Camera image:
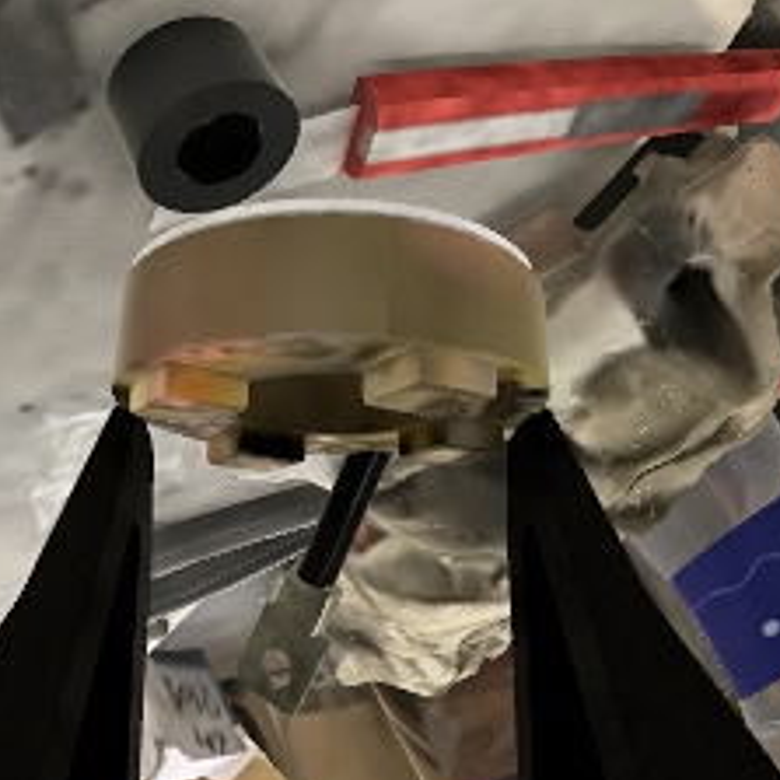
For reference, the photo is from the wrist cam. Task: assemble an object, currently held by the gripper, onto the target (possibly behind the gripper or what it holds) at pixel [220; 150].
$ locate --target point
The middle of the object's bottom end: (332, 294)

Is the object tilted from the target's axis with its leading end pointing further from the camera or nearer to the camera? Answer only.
Nearer

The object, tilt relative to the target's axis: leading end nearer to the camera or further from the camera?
Nearer

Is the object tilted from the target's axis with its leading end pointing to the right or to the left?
Right

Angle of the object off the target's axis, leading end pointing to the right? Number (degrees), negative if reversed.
28
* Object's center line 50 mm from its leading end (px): (327, 694)
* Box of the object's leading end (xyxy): [130, 198, 534, 358]
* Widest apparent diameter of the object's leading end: 404 px
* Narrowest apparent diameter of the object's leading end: 161 px
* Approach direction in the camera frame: [-0.42, -0.74, 0.52]
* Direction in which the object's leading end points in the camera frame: [0.01, -0.93, 0.38]
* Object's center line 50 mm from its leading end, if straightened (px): (529, 638)
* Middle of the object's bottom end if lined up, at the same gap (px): (306, 306)
